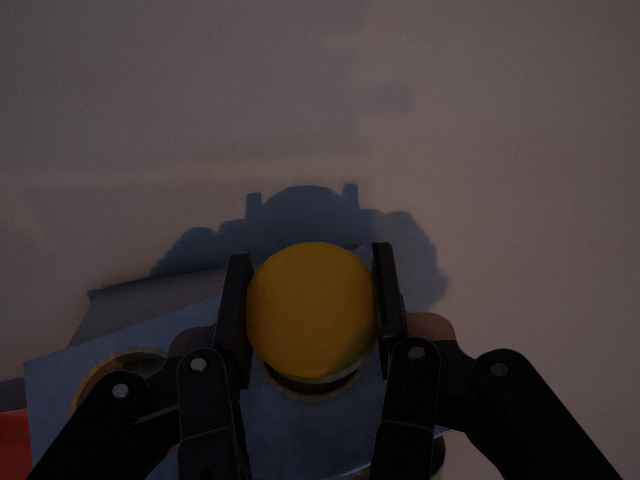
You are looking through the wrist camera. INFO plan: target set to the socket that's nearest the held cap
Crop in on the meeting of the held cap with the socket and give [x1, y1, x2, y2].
[200, 150, 480, 430]
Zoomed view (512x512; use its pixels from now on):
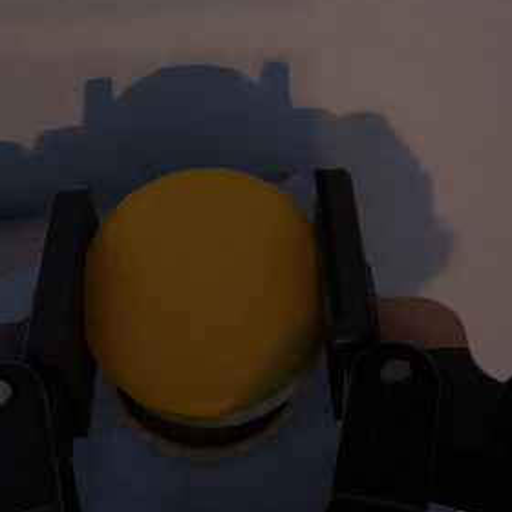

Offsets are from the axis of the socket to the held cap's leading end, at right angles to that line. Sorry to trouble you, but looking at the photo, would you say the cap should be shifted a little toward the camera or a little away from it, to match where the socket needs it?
away

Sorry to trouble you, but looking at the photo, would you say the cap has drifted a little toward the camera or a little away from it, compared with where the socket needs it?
toward

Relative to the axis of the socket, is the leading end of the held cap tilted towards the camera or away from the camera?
away
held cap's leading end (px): (212, 307)
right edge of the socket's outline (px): (302, 343)
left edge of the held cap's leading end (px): (96, 317)
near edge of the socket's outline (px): (211, 448)
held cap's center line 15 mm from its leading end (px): (204, 285)
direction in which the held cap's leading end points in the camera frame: [0.08, 0.39, 0.92]
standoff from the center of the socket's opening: 0.0408 m
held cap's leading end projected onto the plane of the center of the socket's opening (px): (214, 371)
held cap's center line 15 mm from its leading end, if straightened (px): (210, 276)
